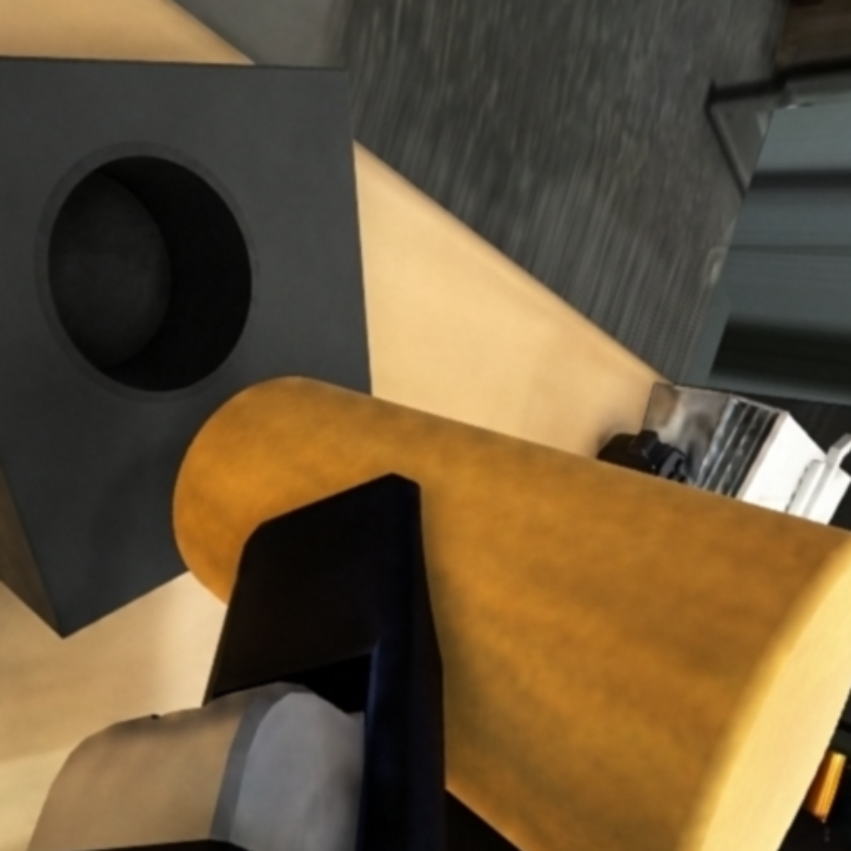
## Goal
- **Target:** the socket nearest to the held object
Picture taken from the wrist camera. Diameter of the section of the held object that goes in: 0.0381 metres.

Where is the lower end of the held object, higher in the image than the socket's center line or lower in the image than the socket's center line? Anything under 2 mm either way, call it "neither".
lower
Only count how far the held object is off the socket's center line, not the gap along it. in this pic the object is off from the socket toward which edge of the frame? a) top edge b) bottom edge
b
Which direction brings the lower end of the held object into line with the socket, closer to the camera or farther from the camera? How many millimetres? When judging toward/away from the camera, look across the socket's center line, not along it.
closer, 10.9 mm
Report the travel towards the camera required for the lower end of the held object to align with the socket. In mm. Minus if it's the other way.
10.9
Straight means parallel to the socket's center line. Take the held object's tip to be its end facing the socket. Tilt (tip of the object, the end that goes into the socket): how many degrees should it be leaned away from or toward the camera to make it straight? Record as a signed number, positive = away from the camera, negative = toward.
-6°
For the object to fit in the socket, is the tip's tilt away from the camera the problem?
Yes
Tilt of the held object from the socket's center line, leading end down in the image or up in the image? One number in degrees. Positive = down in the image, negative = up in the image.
-3
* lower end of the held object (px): (280, 492)
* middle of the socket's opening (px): (162, 280)
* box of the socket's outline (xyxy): [48, 156, 251, 391]
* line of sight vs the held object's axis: 39°
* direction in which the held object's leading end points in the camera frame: [-0.65, -0.29, 0.71]
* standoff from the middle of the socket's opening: 30.5 mm
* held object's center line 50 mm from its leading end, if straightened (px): (567, 609)
